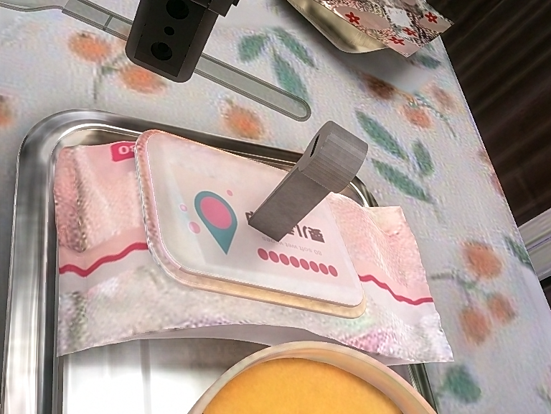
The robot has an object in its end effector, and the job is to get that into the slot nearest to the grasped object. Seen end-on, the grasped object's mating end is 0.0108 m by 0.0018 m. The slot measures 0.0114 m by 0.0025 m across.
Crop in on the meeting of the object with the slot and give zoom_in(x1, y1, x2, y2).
zoom_in(200, 30, 370, 200)
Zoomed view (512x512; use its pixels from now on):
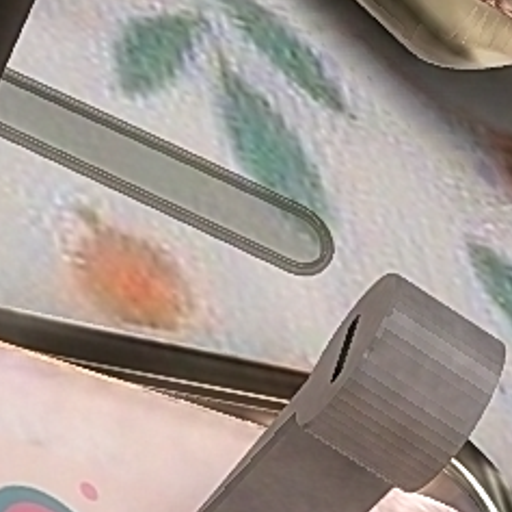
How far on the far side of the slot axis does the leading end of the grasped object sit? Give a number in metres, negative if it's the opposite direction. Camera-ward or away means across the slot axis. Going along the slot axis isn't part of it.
0.0042
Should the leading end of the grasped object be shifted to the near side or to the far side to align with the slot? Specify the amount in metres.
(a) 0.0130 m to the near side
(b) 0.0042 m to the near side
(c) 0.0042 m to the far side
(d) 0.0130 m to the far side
b
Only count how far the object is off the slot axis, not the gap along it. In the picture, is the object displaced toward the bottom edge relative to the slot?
No
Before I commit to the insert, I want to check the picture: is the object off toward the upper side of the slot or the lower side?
It's off toward the upper side in the picture.
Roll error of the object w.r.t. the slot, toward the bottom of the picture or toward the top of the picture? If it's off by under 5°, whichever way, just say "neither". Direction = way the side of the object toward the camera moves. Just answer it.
neither
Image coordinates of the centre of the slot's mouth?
[345, 348]
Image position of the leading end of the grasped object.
[332, 255]
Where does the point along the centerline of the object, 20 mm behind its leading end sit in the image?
[173, 183]
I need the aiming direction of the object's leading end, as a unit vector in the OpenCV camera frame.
[0.90, 0.37, 0.21]
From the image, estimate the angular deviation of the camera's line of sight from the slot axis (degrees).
78
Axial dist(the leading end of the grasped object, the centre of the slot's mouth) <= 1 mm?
no
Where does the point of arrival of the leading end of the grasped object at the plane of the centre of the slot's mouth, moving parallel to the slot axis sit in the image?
[377, 284]
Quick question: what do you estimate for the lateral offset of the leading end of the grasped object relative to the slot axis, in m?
0.0091
